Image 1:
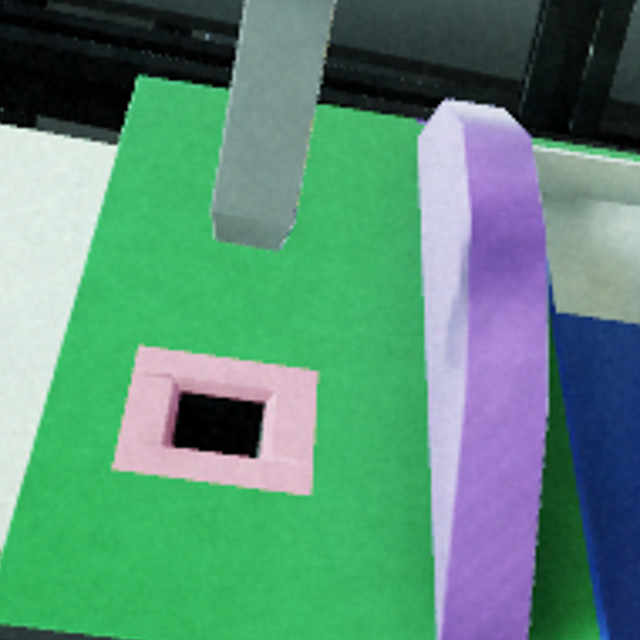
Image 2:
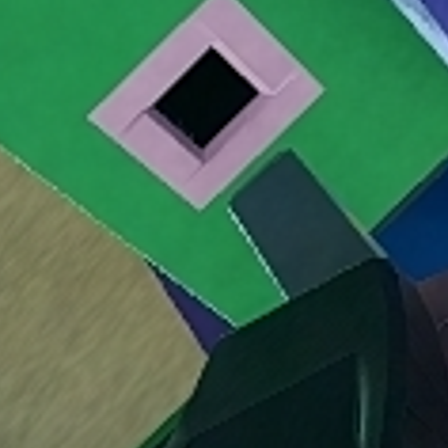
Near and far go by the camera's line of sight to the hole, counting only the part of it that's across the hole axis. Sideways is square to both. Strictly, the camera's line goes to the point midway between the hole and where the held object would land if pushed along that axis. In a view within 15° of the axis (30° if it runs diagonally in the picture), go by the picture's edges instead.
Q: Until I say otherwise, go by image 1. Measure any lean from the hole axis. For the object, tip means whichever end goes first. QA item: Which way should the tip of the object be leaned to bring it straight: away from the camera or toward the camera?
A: The tip should be leaned 14.2° away from the camera.

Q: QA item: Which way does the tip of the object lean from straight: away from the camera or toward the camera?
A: The tip leans 14.2° toward the camera.

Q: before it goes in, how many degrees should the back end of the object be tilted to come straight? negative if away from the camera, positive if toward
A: +14.2°

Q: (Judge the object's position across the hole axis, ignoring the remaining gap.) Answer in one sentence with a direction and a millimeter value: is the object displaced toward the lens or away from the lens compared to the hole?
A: It is displaced 3.0 mm away from the lens.

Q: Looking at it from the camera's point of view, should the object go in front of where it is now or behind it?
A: front

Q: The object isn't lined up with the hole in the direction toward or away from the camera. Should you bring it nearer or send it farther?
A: Nearer
